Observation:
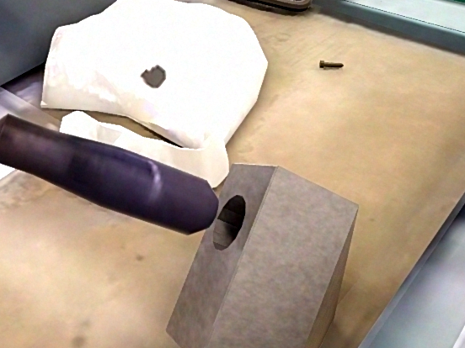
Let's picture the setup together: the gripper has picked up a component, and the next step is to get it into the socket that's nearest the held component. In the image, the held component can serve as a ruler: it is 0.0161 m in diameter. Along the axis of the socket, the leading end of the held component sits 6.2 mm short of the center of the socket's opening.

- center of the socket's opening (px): (228, 222)
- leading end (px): (210, 212)
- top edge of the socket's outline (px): (240, 194)
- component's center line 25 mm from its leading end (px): (123, 181)
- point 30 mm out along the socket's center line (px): (129, 181)
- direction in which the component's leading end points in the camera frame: [0.88, 0.32, 0.36]
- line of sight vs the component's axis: 69 degrees
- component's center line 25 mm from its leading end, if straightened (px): (126, 177)
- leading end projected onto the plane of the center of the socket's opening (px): (229, 220)
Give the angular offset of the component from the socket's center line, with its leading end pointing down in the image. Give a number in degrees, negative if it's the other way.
-3
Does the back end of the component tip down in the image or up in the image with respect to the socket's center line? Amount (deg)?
3 degrees down
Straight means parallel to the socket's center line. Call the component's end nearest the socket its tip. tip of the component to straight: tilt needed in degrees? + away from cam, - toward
+2°
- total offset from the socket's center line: 0.5 mm
